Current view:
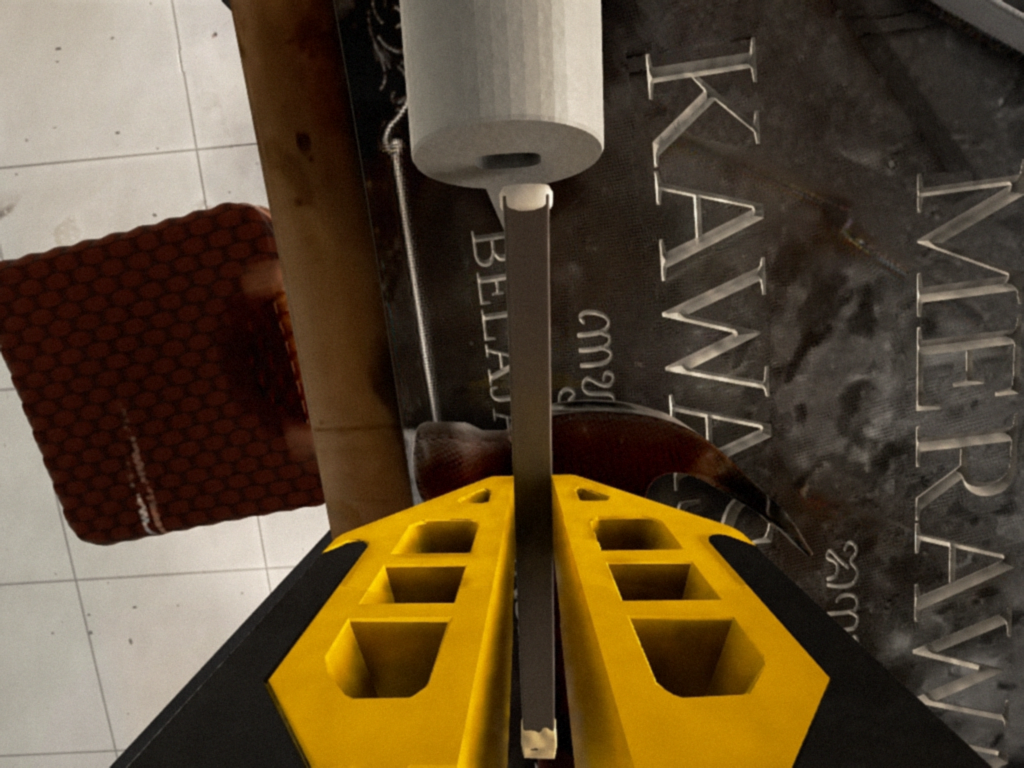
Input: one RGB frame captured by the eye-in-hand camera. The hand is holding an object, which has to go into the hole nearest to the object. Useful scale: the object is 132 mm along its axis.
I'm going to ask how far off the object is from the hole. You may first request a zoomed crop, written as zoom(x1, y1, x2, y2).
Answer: zoom(400, 100, 700, 400)
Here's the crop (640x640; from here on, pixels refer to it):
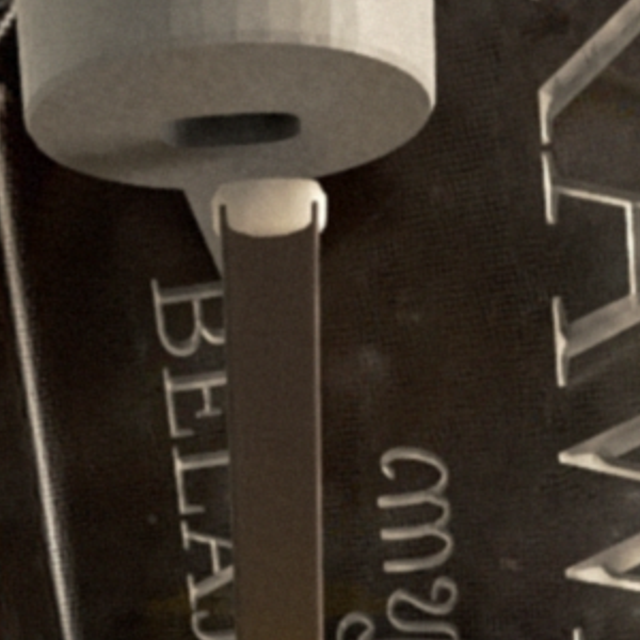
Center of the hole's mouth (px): (230, 130)
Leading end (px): (268, 181)
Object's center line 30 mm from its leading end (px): (276, 538)
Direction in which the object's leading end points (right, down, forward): [-0.03, -0.97, -0.24]
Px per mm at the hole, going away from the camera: 4.4
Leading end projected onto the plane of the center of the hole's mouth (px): (266, 135)
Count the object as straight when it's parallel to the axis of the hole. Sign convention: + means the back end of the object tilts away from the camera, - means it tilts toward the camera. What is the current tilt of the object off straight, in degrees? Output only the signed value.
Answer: +6
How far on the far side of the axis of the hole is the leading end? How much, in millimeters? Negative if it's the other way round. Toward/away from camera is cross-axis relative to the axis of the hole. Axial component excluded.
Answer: 1.6
